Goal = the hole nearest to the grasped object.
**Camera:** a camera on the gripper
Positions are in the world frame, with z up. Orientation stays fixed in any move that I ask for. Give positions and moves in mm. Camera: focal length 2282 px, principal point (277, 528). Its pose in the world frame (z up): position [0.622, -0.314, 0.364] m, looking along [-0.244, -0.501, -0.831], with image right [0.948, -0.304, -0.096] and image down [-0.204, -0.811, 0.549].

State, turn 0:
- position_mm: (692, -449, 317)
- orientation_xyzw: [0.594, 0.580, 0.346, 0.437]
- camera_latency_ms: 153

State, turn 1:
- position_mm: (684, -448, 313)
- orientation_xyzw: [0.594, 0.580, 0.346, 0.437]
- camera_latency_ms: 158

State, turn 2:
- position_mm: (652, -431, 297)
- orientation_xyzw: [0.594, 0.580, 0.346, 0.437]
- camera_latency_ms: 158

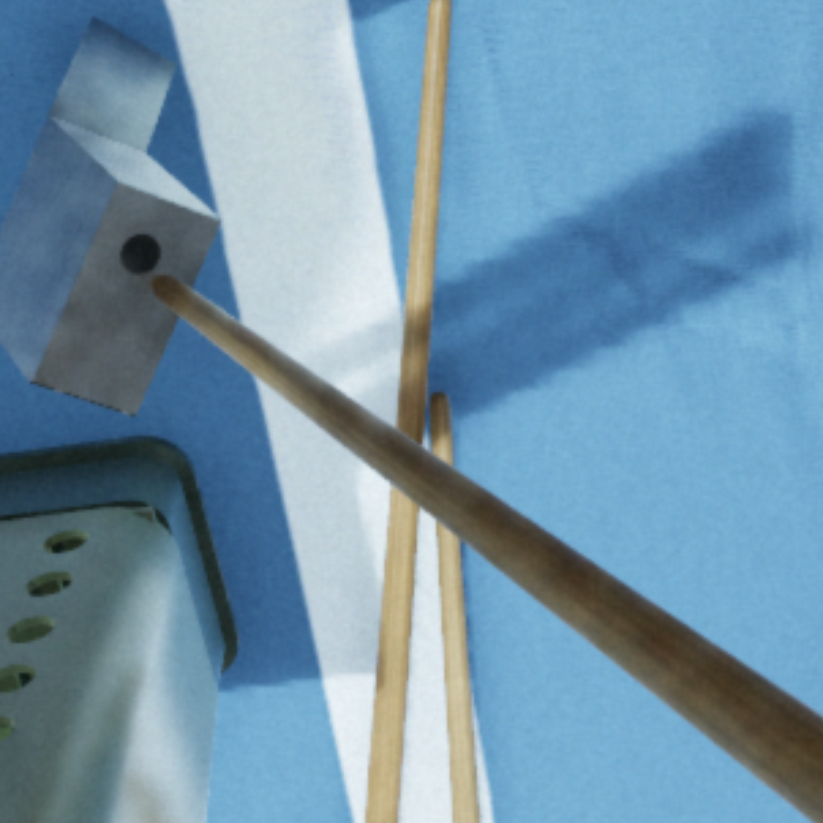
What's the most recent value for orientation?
[0.594, 0.580, 0.346, 0.437]

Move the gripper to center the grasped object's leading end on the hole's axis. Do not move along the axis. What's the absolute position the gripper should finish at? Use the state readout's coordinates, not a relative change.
(651, -427, 297)

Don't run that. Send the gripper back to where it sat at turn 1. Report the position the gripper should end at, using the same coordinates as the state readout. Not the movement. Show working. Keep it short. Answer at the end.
Now at (652, -431, 297)
Move by (32, -17, 16)
x: 652 + 32 = 684
y: -431 - 17 = -448
z: 297 + 16 = 313
Answer: (684, -448, 313)
